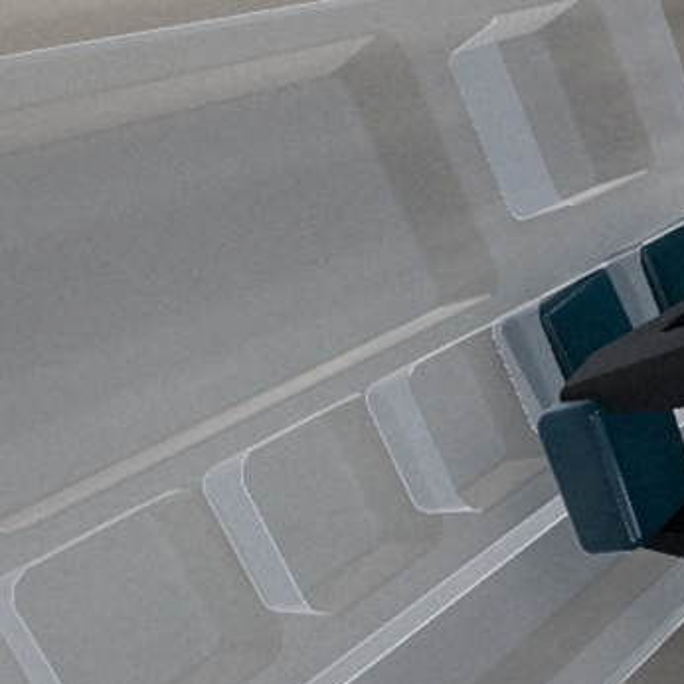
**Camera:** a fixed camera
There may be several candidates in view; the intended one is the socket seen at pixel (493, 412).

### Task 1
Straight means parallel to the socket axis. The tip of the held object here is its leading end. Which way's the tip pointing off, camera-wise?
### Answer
Toward the camera.

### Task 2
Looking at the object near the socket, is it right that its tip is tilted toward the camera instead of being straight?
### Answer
Yes

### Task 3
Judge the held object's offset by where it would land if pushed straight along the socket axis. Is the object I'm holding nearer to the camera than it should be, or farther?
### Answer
It's farther than it should be.

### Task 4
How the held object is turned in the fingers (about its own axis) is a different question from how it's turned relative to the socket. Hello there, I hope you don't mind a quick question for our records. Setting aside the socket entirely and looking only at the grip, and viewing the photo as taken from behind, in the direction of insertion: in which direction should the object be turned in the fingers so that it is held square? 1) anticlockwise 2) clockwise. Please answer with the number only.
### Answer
1

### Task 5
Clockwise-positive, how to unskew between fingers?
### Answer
-6°

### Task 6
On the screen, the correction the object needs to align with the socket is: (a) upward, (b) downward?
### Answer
(a) upward

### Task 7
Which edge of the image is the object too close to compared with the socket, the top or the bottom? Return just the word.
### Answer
bottom
